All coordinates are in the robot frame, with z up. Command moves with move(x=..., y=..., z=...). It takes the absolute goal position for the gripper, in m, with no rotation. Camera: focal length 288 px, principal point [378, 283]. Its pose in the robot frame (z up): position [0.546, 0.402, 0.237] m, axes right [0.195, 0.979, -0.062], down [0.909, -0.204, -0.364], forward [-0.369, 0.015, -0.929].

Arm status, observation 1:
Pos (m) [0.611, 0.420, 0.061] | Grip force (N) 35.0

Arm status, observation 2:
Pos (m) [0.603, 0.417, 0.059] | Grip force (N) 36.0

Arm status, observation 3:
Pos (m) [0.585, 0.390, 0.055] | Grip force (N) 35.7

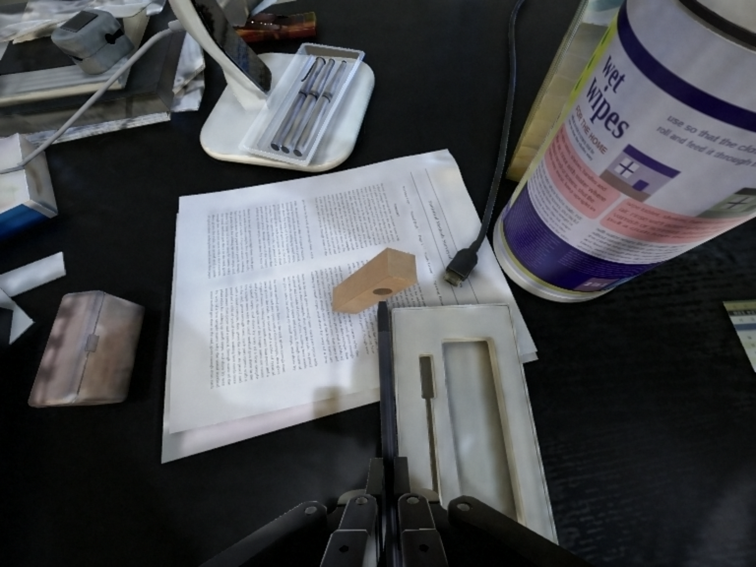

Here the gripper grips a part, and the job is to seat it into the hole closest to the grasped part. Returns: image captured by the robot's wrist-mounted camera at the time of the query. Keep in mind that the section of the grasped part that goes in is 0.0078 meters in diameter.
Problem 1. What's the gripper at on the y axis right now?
0.390
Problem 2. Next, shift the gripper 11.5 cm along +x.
move(x=0.700, y=0.390, z=0.055)
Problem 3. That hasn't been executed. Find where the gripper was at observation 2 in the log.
[0.603, 0.417, 0.059]
